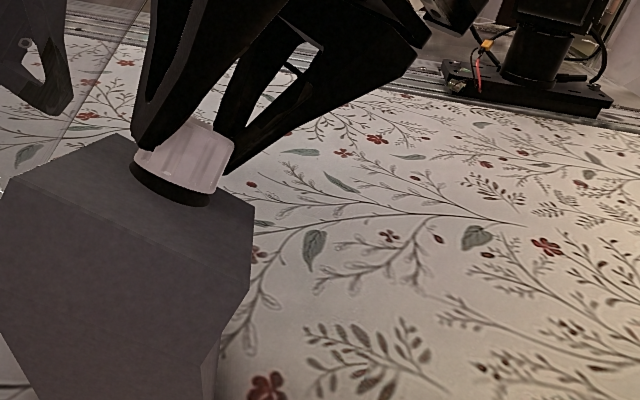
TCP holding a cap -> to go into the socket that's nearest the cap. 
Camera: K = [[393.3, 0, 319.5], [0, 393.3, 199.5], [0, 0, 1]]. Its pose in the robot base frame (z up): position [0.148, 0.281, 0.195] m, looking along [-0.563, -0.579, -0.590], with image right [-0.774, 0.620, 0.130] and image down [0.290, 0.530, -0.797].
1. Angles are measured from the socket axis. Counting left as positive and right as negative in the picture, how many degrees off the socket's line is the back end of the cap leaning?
4°
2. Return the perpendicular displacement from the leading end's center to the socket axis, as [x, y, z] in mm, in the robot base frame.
[-0.1, 0.1, 0.0]
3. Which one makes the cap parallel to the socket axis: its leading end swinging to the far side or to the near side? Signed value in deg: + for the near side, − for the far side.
-9
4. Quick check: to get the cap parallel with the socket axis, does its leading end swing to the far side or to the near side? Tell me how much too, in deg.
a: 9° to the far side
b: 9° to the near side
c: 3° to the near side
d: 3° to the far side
a
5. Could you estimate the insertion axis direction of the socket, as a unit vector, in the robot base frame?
[0.54, -0.01, -0.84]
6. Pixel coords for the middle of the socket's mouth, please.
[171, 183]
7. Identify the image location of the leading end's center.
[175, 175]
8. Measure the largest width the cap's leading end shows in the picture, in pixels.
87
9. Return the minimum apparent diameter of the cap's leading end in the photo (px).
15
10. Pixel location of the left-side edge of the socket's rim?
[130, 162]
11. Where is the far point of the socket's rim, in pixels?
[177, 171]
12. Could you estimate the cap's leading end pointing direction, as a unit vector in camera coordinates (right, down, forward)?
[-0.45, 0.89, 0.08]
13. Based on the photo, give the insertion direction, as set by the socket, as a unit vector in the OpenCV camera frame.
[-0.53, 0.82, 0.20]
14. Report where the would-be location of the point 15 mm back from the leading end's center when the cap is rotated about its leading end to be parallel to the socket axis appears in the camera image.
[196, 138]
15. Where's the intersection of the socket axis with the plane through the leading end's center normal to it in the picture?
[175, 175]
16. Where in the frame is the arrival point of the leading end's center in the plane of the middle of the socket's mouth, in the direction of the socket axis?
[171, 183]
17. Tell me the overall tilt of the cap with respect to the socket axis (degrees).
9
